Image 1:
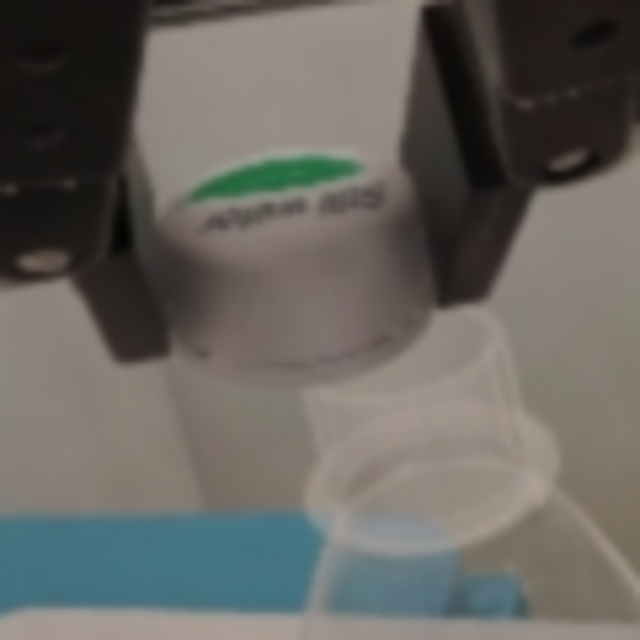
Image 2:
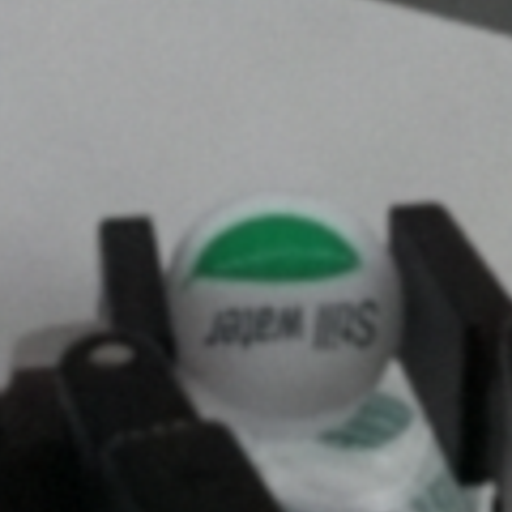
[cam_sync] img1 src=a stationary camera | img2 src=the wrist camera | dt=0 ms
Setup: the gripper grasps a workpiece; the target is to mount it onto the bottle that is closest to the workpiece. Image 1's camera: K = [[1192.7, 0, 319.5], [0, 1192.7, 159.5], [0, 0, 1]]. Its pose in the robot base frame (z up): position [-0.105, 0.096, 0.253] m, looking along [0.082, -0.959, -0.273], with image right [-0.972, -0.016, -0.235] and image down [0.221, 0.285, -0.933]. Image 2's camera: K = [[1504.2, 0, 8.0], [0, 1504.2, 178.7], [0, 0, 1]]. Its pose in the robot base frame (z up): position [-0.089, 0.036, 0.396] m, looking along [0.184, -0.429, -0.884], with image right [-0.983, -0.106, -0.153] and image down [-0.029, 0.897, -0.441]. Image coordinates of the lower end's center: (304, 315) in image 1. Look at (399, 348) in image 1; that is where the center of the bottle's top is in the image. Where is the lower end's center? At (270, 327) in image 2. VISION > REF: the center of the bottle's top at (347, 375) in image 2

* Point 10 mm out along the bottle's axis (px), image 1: (381, 273)
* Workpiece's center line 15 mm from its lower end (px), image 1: (287, 206)
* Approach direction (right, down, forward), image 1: [0.24, 0.93, 0.27]
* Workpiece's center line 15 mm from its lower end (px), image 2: (283, 300)
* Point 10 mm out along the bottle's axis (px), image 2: (351, 351)
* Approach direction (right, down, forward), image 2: [0.15, 0.44, 0.88]
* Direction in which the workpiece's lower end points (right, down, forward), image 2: [0.05, 0.33, 0.94]
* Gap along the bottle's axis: 5 mm
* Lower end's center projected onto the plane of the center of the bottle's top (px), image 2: (270, 339)
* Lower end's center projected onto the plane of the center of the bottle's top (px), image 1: (313, 350)
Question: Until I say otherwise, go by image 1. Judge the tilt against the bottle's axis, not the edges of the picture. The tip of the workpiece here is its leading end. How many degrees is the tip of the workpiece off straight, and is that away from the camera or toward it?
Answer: 7°, away from the camera
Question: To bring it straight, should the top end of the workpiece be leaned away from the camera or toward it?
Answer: Lean it 7 degrees away from the camera.
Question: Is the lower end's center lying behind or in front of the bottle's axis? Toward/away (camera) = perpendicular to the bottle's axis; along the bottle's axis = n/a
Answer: Behind
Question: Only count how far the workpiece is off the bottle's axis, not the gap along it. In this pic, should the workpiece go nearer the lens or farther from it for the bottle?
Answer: Nearer
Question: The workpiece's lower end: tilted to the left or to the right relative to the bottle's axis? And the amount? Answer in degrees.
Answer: Left, 6°
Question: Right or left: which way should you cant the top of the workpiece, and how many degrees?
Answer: Left, 6 degrees
